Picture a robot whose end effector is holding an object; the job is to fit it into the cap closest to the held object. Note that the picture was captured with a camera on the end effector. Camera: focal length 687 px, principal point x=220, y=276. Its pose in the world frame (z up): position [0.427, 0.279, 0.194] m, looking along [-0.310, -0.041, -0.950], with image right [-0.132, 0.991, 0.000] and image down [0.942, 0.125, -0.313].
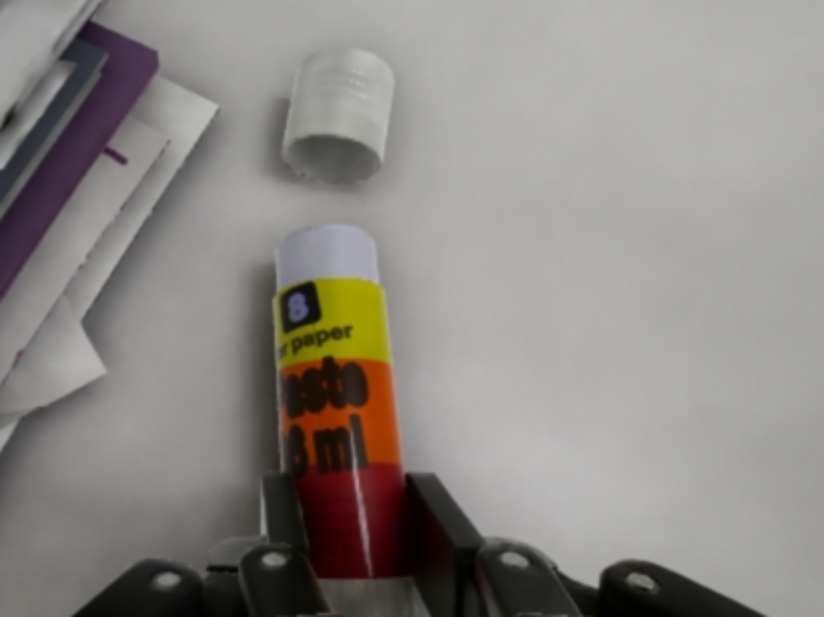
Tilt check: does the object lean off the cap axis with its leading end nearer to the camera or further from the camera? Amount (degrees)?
Further, 2°
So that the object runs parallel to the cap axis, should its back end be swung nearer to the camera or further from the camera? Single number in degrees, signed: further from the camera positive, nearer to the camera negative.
2
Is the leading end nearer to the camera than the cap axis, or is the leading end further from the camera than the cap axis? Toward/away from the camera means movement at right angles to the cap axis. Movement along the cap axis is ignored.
Nearer
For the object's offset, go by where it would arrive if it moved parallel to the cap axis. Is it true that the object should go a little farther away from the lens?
Yes
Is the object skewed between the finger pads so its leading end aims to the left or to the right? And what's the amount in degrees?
Left, 1°
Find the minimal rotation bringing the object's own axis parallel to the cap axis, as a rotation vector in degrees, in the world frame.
[0, 3, -12]
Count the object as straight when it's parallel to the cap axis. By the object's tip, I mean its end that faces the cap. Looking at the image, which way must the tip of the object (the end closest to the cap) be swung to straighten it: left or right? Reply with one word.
right
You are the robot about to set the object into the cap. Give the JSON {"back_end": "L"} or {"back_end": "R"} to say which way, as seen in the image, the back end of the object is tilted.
{"back_end": "R"}
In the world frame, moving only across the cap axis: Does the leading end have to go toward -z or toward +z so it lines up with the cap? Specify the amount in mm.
-z, 2.9 mm
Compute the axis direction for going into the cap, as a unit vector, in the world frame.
[-1.00, 0.06, 0.00]
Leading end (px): x=324, y=241
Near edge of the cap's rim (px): x=334, y=136
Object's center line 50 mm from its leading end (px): x=338, y=426
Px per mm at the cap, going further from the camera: 1.7
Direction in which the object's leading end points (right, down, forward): [-0.02, -0.93, 0.36]
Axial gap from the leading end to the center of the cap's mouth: 26.5 mm
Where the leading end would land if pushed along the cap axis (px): x=337, y=156
